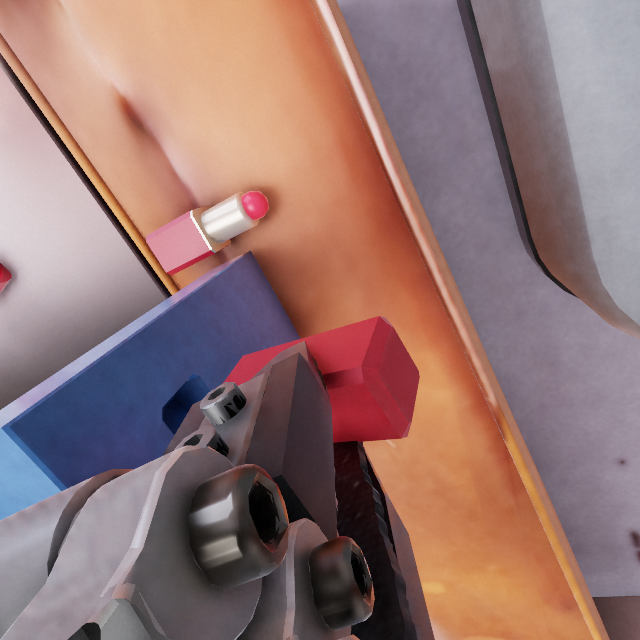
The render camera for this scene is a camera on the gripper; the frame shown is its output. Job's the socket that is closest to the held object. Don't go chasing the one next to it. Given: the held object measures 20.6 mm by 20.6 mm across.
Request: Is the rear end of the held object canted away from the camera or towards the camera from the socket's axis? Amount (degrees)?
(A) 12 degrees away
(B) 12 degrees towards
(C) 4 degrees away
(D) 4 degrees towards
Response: B

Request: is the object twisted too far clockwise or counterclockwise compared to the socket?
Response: counterclockwise

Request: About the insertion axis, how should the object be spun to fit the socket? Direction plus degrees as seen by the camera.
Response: CW 7°

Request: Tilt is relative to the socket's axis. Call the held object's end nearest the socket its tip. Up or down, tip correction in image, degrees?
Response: Down 5°

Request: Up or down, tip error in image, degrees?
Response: Up 5°

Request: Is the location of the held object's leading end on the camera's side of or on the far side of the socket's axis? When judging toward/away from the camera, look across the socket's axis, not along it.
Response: Camera's side

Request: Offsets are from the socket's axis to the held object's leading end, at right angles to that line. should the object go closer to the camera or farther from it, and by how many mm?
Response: farther from the camera, 0.7 mm

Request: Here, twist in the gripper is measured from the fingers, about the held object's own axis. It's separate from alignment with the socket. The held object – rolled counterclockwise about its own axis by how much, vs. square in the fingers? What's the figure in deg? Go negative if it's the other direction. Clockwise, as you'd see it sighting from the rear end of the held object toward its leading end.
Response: 7

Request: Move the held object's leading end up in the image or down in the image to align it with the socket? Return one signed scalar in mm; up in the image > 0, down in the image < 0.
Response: 0.3
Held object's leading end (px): [250, 401]
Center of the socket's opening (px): [198, 417]
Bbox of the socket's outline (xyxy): [157, 370, 230, 469]
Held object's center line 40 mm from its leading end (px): [375, 378]
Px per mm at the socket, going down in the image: 3.3
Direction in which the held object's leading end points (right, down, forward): [-0.79, 0.25, 0.56]

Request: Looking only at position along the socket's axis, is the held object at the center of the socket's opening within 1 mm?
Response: No
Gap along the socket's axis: 20.2 mm
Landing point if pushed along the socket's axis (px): [196, 418]
